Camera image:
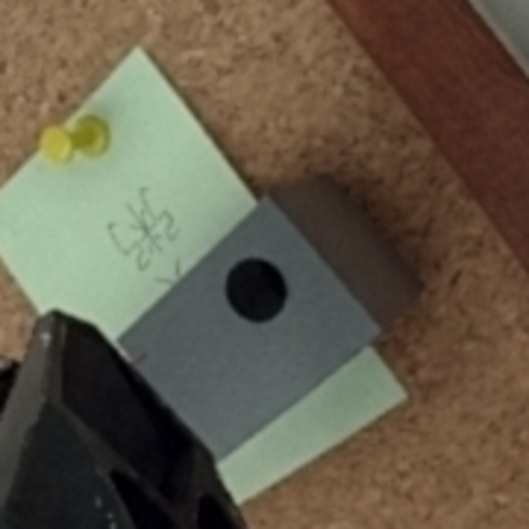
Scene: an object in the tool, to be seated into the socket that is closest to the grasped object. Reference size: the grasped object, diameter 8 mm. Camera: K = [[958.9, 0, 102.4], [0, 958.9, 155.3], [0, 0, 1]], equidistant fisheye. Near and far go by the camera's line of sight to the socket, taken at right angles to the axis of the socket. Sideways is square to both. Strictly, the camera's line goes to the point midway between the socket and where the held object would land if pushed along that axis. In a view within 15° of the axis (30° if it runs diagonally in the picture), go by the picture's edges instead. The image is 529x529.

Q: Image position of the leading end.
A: (147, 354)
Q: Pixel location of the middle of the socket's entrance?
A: (255, 290)
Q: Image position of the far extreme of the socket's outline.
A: (229, 305)
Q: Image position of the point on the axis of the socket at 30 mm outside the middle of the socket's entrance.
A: (155, 348)
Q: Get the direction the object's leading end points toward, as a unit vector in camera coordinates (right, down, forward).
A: [0.52, -0.12, 0.84]
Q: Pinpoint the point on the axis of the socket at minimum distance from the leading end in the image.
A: (161, 345)
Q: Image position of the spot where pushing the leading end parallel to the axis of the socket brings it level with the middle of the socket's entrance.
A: (243, 298)
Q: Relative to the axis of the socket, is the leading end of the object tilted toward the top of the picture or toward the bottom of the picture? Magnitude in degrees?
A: Unclear from this view: somewhere between 19.0 degrees up and 9.0 degrees down. I'd look again from closer, or from another side.
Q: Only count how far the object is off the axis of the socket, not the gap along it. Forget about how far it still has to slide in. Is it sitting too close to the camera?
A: No
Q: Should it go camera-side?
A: Yes.
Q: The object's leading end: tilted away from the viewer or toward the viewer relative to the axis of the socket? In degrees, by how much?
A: Hard to tell from this view: somewhere between 8.0 degrees toward and 20.0 degrees away. I'd look again from closer, or from another side.
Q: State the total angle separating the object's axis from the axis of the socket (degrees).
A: 1.4
